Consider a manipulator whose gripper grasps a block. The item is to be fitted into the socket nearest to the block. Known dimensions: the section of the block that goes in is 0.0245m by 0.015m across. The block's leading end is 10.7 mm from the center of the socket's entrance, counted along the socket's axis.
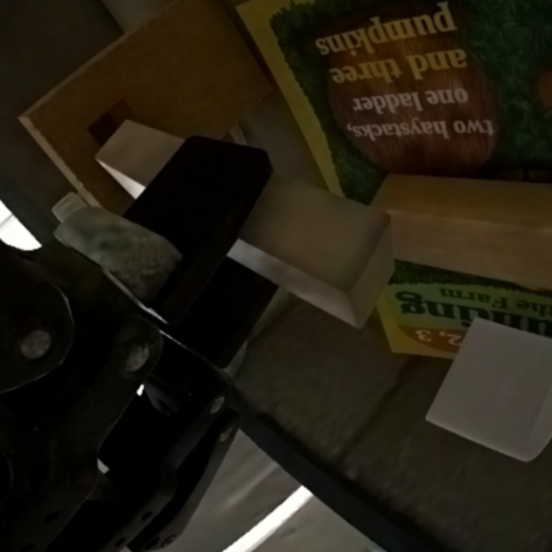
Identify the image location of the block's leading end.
[132, 162]
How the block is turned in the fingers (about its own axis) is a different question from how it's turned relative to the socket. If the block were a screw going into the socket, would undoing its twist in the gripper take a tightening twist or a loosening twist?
It would take a tightening twist of 6.3 degrees.
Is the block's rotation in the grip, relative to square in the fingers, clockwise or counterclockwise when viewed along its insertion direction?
Counterclockwise
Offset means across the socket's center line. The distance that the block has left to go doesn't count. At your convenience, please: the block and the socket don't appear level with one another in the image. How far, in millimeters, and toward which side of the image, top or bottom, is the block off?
Toward the bottom, 6 mm
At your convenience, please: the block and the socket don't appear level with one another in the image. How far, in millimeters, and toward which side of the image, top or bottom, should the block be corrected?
Toward the top, 6 mm
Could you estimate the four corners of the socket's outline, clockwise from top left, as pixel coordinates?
[85, 128], [123, 97], [167, 156], [133, 187]
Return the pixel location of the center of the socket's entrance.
[128, 143]
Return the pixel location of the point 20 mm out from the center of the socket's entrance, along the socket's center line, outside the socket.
[152, 146]
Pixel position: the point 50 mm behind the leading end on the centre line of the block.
[265, 227]
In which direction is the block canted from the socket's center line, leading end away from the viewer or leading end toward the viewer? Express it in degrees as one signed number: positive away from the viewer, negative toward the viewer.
-16.5
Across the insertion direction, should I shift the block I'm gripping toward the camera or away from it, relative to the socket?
I should shift it away from the camera.
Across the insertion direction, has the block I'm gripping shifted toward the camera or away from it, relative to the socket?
It has shifted toward the camera.
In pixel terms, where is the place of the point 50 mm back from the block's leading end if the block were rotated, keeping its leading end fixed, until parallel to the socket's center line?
[226, 188]
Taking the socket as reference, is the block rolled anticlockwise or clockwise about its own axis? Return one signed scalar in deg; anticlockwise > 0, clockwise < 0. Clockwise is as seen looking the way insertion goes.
7.8
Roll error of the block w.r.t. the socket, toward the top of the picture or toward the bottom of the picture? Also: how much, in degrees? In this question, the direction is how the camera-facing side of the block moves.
Down, 7.8°
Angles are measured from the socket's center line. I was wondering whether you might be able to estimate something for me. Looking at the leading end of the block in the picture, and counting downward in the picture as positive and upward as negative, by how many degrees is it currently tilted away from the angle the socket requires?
-7.8°
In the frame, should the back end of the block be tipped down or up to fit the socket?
up
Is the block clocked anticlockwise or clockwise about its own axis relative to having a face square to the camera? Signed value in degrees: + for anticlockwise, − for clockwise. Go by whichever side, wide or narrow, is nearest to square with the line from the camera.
-17.0
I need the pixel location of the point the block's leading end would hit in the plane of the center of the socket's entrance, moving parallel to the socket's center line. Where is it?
[120, 159]
